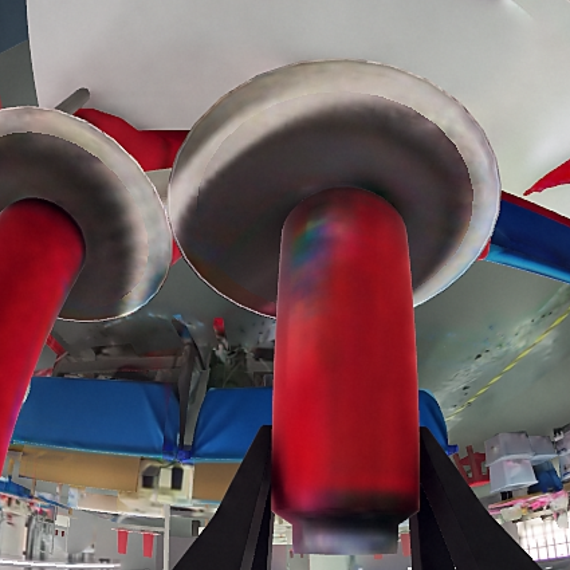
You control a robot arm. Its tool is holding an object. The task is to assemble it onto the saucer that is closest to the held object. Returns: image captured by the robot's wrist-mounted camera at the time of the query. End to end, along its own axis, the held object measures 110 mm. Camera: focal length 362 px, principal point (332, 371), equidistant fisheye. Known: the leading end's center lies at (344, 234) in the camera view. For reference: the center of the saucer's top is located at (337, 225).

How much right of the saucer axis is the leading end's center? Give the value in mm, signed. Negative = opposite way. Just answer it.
2
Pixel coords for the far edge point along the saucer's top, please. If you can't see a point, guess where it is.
(348, 323)
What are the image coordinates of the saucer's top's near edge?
(314, 58)
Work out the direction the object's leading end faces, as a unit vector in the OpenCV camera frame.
[0.01, -0.88, 0.48]
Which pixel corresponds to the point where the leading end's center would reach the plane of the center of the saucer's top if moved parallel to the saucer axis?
(343, 227)
